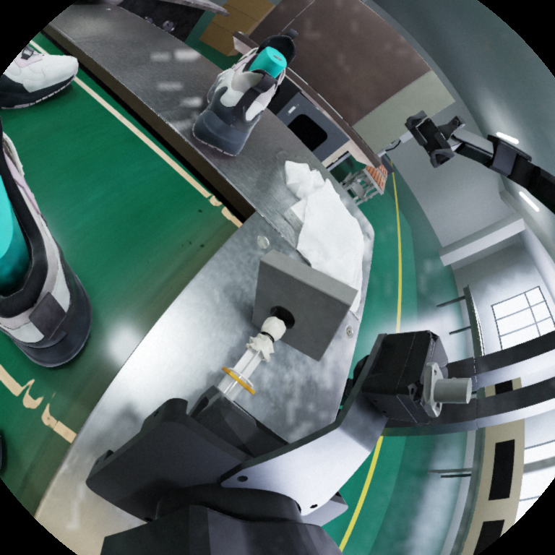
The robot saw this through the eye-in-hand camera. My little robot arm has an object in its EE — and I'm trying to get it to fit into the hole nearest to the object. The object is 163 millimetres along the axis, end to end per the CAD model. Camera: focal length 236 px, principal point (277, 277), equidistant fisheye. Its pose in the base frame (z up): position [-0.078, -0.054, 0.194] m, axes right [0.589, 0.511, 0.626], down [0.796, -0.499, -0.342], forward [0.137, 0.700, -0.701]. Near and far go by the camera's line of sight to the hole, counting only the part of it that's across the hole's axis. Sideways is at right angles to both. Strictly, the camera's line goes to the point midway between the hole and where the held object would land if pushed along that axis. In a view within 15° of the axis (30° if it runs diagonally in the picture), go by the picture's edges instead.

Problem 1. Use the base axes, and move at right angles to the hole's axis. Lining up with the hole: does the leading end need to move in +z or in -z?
+z

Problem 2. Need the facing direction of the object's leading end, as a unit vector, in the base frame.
[-0.10, 0.99, 0.11]

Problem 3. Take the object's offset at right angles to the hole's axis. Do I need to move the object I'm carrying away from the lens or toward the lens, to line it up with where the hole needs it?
I need to move it toward the lens.

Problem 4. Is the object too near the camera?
No

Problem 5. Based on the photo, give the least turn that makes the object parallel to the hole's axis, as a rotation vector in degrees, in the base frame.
[-6, 0, -6]

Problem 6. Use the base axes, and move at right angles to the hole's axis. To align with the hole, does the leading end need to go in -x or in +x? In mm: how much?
-x, 1.1 mm

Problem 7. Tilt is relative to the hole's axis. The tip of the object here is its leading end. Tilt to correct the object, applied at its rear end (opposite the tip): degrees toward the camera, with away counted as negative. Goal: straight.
8°

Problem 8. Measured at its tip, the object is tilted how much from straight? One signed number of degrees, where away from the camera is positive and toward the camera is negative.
-8°

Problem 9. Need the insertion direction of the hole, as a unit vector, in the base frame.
[0.00, 1.00, 0.00]

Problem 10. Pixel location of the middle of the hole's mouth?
(282, 317)

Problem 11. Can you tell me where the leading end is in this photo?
(279, 321)

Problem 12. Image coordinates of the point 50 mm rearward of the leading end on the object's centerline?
(246, 366)

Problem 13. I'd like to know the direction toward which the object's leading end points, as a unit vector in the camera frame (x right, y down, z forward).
[0.51, -0.61, 0.60]

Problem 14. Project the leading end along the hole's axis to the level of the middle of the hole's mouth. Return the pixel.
(281, 319)
